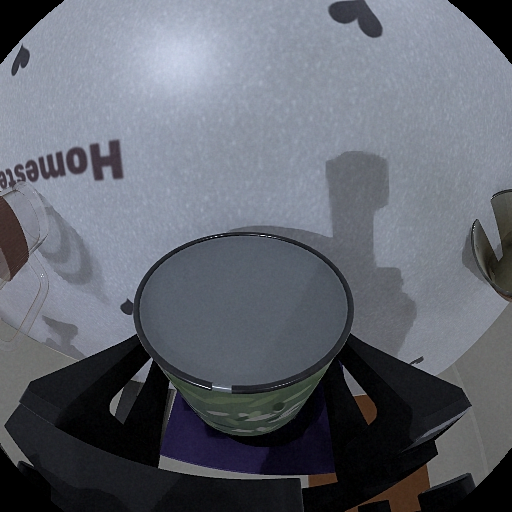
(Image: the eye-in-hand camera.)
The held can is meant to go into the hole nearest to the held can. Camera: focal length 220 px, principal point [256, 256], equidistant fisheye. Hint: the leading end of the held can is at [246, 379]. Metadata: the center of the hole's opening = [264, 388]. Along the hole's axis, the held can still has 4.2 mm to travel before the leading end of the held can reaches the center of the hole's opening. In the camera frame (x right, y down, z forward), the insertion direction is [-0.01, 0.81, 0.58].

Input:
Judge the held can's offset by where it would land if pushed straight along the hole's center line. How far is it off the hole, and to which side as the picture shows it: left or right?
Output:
11.0 mm to the left
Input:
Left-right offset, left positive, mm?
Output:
11.0 mm
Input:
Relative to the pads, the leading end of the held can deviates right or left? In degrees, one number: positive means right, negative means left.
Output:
0
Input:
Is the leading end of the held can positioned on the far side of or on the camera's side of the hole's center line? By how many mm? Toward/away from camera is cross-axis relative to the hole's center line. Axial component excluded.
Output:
Far side, 4.3 mm
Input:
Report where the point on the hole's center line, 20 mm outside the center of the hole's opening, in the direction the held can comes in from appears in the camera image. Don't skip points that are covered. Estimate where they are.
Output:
[266, 376]
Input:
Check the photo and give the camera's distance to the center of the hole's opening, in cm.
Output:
14.0 cm
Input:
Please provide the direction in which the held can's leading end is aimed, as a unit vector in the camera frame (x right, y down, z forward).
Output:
[-0.02, 0.82, 0.57]
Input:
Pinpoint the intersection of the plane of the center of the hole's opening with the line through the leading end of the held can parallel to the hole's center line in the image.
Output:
[246, 381]
